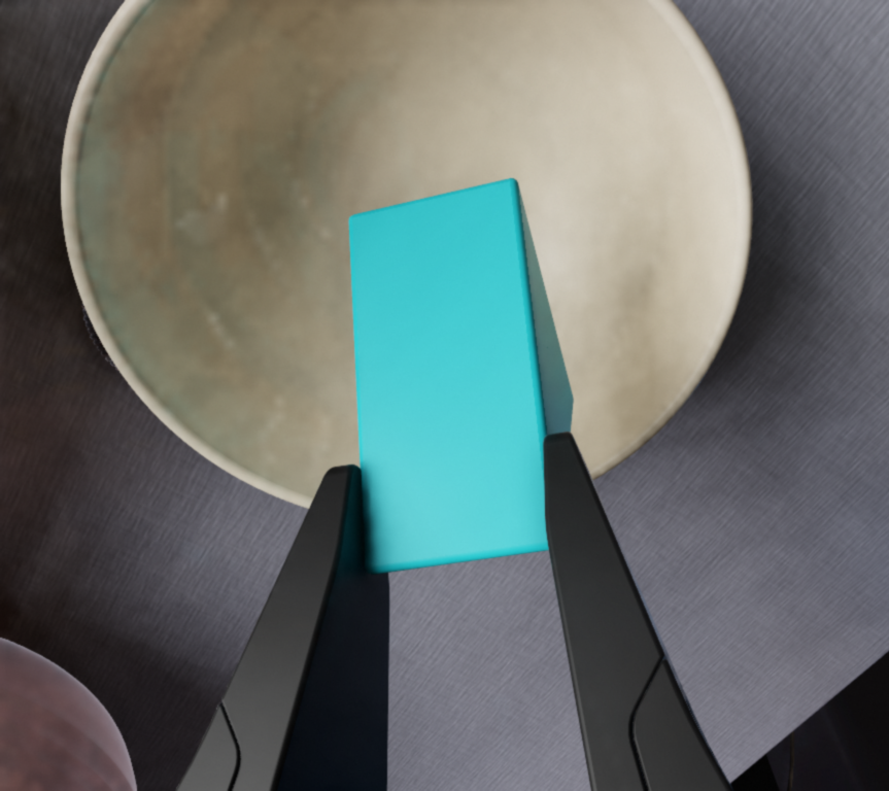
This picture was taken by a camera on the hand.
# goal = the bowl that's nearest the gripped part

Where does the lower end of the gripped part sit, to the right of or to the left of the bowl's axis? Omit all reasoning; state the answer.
right

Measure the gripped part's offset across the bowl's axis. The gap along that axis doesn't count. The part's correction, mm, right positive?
-7.7 mm

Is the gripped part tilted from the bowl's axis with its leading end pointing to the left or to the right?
right

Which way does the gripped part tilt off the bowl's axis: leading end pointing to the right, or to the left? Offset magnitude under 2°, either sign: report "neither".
right

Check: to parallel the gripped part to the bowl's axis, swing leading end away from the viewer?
no

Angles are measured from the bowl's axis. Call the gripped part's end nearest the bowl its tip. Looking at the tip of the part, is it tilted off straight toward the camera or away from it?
Away

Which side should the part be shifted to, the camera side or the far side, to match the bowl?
The camera side, 3.5 mm.

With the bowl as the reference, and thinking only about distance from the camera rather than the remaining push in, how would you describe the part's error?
Further from the camera than the target
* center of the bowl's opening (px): (421, 269)
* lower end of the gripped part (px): (466, 311)
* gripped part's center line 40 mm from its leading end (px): (416, 431)
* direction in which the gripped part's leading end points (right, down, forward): [0.10, -0.47, 0.88]
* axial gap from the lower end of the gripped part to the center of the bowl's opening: 9.5 mm
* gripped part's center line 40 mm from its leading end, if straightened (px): (474, 448)
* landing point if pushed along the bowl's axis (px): (465, 288)
